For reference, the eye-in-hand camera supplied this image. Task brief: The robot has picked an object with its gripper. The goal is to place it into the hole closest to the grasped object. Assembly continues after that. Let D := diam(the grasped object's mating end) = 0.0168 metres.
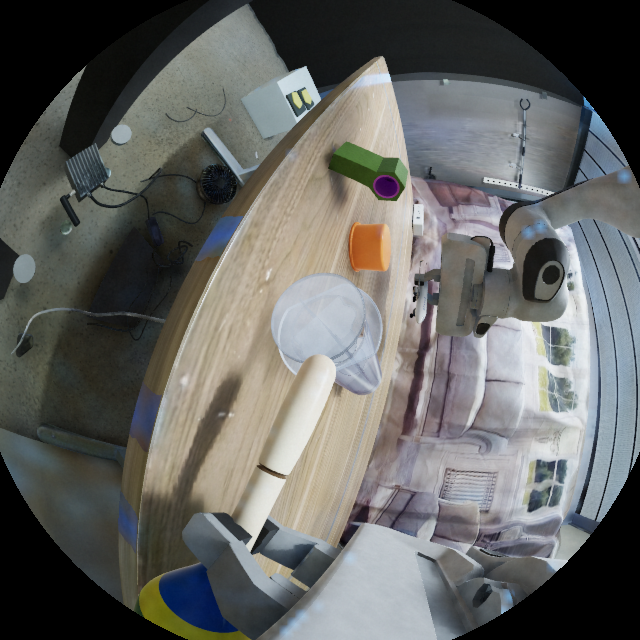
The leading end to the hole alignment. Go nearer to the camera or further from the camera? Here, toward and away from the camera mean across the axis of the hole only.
nearer
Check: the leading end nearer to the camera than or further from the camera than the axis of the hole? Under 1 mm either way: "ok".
further
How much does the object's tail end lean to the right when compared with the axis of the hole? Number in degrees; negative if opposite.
-3
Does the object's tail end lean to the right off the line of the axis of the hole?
no
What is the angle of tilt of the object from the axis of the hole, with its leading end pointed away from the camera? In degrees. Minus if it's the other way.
1
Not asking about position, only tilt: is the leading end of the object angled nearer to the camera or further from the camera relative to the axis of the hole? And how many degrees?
further, 1 degree
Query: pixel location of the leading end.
[325, 357]
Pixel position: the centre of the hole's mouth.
[386, 186]
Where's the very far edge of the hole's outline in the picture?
[383, 195]
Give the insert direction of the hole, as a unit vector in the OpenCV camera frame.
[0.34, -0.81, 0.47]
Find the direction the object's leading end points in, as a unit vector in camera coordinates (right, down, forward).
[0.39, -0.79, 0.48]
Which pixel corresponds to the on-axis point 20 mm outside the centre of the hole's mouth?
[383, 196]
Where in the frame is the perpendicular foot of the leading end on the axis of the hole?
[326, 354]
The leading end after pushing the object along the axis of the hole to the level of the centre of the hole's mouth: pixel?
[385, 189]
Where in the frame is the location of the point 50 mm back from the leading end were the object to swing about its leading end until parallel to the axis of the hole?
[283, 461]
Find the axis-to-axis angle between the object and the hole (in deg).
3 degrees
